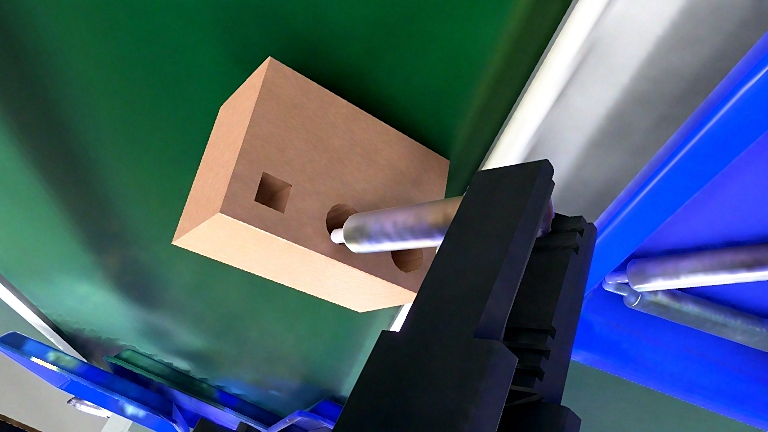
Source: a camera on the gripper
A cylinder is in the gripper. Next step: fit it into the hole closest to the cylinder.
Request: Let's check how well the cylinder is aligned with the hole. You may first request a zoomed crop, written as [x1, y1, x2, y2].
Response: [250, 150, 460, 360]
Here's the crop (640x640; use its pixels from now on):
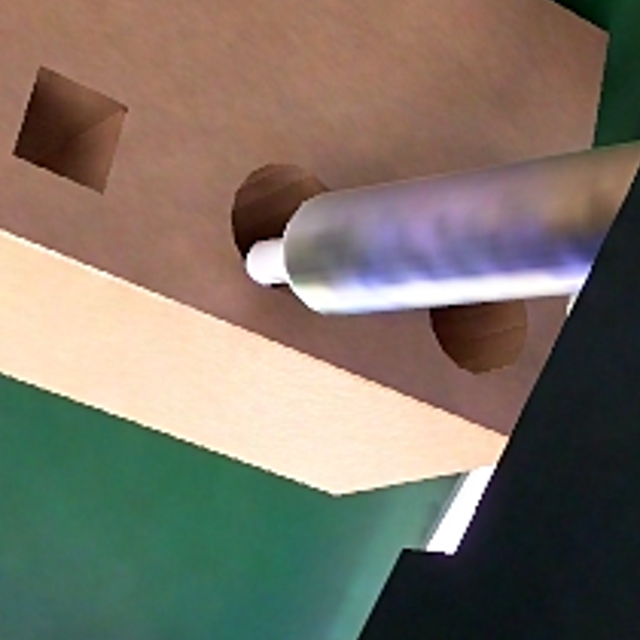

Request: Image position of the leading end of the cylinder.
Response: (256, 263)

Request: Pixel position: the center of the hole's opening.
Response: (289, 228)

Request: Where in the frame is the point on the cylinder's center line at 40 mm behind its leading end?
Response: (591, 220)

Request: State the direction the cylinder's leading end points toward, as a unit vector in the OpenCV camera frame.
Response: [-0.69, 0.11, 0.71]

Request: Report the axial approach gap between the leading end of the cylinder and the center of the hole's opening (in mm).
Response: 2.2 mm

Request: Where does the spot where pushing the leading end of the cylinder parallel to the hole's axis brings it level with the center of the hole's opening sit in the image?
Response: (244, 268)

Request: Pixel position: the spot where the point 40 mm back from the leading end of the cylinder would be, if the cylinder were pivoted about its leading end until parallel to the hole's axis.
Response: (539, 151)

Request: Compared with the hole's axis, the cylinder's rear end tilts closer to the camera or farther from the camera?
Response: farther

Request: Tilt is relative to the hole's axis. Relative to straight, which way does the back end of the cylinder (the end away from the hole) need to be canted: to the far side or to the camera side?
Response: Camera side

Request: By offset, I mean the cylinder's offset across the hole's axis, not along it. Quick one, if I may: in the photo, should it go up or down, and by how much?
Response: Up, 1.9 mm

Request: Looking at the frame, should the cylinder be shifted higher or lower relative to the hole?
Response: Higher

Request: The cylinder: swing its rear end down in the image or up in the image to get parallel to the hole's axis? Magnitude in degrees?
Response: up, 9°

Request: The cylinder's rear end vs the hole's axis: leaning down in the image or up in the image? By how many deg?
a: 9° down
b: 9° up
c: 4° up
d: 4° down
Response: a

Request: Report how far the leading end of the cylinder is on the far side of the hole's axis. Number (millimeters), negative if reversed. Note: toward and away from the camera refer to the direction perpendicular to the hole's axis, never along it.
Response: -6.5
